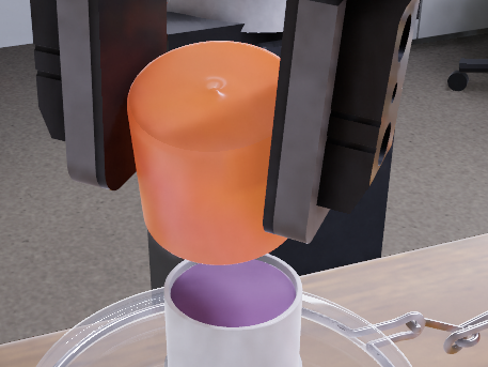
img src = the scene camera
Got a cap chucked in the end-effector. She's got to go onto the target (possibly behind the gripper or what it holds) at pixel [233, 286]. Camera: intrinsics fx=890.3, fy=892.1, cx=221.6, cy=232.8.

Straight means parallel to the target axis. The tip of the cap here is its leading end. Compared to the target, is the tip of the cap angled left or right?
Right.
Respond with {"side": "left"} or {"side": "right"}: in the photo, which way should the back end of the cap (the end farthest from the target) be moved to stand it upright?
{"side": "right"}
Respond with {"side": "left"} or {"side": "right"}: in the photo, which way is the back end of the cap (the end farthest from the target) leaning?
{"side": "left"}
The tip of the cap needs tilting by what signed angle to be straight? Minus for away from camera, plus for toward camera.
+15.3°
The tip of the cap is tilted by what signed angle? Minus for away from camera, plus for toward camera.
-15.3°
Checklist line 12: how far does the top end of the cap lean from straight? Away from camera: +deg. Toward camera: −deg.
-15.3°
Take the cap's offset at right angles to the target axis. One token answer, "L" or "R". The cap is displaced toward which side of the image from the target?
L
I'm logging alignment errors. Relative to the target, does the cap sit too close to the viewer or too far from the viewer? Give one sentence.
It sits too far from the viewer.
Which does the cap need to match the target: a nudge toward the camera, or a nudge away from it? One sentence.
It needs a nudge toward the camera.
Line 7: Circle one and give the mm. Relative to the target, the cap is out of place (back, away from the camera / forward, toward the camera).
Back, away from the camera, 1.0 mm
